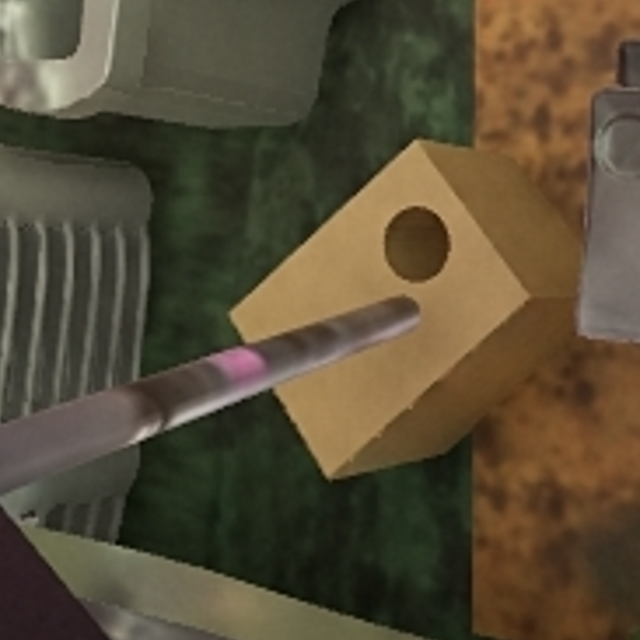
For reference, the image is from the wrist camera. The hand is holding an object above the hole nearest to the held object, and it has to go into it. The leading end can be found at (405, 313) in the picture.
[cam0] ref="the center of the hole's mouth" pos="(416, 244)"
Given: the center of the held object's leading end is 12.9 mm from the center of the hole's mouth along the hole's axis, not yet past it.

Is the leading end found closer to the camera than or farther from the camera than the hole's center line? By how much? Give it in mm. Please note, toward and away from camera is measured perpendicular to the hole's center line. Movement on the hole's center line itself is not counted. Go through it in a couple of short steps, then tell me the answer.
Leading end at (405, 313), hole at (416, 244)
Gap along the axis ≈ 12.9 mm
Pushed straight in, it lands at (444, 311)
Its miss has a component of 27.2 px closer to the camera
Scale that way ≈ 6.15 px/mm
Offset = 27.2 / 6.15 = 4.4 mm
Answer: 4.4 mm closer
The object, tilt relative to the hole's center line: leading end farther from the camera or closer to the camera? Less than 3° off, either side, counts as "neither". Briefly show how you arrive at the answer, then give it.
If it were straight, the object would be seen about 26° from end-on
It's seen about 18° from end-on
Its tail end leans 26 - 18 = 8° closer to the camera, so its leading end points farther from the camera
Answer: Farther
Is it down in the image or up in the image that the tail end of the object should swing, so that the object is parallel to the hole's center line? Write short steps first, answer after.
Leading end at (405, 313)
50 mm back along its center line: (269, 362)
If it were straight, that would be at (210, 320)
The difference has a component of 40.6 px down in the image
At about 9.62 px/mm, that's 40.6 / 9.62 = 4.2 mm
Its tail end leans asin(4.2 / 50) = 5° that way, so its leading end points up in the image
Answer: Up
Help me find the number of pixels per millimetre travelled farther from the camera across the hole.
6.1
